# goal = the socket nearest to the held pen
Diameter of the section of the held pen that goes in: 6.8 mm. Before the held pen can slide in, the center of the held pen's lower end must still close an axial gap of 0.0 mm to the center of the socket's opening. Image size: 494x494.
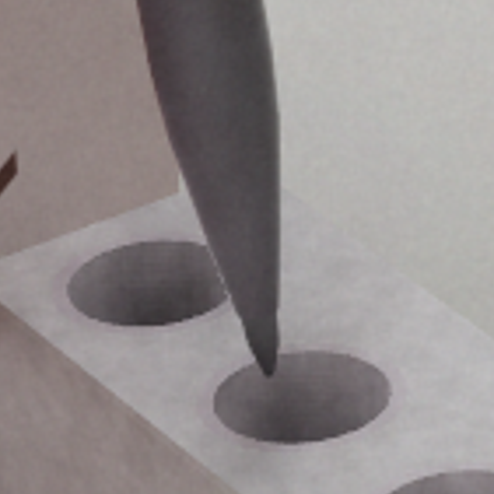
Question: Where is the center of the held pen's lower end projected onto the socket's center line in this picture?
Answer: (302, 396)
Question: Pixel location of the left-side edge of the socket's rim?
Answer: (212, 405)
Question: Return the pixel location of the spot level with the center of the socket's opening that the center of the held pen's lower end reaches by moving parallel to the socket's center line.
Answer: (269, 374)
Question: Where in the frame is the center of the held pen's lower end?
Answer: (269, 374)
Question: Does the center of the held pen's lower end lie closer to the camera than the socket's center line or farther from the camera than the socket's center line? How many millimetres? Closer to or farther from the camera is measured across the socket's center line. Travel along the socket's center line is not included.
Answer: Farther, 3.3 mm
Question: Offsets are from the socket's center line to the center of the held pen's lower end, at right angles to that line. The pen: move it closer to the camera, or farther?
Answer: Closer
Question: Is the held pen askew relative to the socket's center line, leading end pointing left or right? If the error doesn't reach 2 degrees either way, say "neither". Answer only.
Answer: Right
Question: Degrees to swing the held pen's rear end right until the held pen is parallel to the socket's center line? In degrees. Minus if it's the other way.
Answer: +4
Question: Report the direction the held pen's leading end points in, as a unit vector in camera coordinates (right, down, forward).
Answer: [0.15, 0.87, 0.47]
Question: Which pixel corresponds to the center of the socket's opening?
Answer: (302, 397)
